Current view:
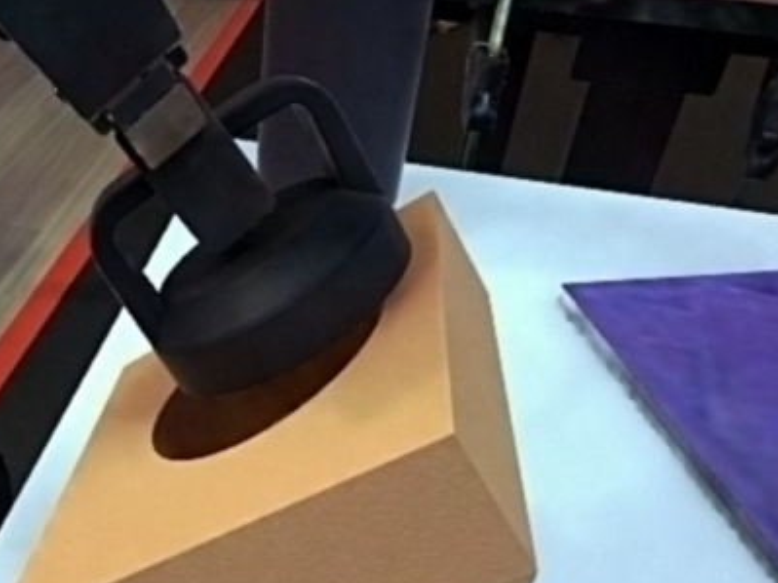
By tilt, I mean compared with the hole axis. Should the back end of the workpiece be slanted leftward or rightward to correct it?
It should be slanted leftward.

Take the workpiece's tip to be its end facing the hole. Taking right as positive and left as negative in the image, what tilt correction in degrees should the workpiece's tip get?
2°

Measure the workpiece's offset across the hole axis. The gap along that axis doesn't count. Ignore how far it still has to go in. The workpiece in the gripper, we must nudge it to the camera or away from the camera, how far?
To the camera, 10.3 mm.

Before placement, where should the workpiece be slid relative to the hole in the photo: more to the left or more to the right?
It should be slid more to the left.
